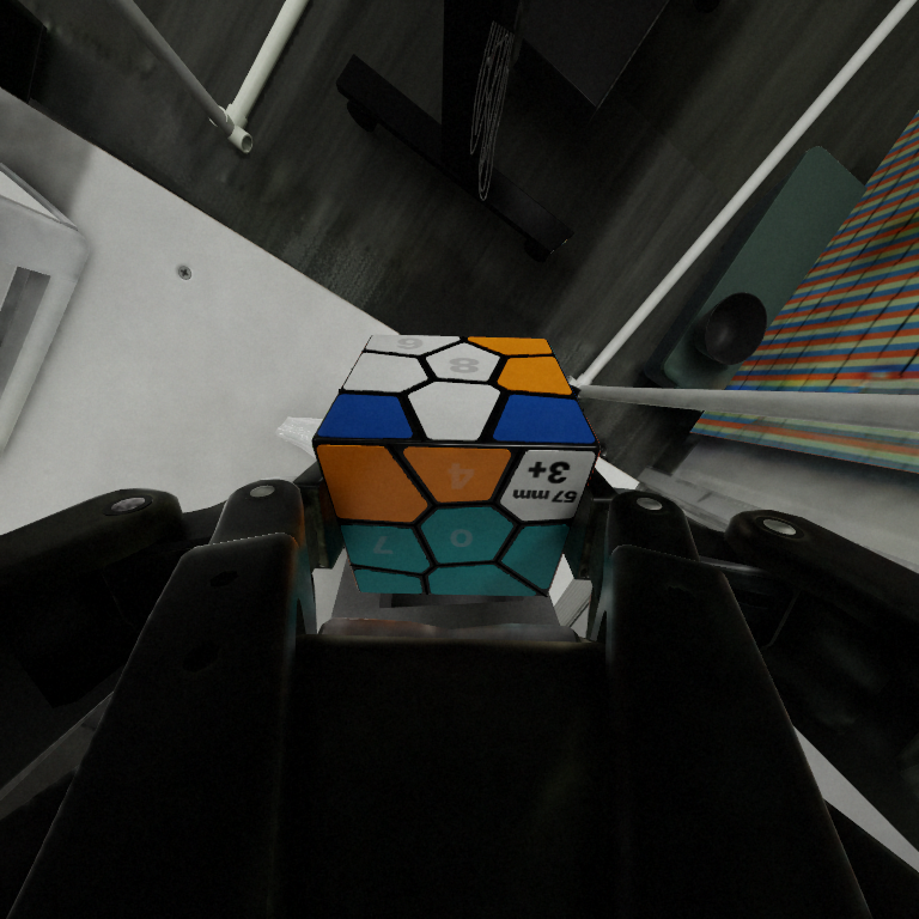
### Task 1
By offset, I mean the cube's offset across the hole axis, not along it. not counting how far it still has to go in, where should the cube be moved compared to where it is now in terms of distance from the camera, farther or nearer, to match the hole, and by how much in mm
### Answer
farther, 29.5 mm
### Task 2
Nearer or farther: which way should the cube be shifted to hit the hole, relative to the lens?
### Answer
Farther
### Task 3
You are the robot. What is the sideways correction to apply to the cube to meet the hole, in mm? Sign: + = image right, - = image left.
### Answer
-2.4 mm
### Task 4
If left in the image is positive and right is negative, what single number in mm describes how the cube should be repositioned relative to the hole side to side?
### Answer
+2.4 mm
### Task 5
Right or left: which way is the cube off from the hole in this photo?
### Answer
It's off to the right.
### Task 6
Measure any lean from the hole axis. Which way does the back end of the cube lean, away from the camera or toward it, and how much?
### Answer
Toward the camera, 8 degrees.
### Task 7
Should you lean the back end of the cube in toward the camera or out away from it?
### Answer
away
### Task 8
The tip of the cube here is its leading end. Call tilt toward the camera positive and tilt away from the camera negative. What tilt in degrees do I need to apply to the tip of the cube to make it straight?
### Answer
+8°
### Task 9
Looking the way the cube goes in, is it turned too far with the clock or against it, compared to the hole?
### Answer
With it
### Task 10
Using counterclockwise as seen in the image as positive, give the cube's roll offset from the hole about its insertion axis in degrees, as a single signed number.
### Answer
-5
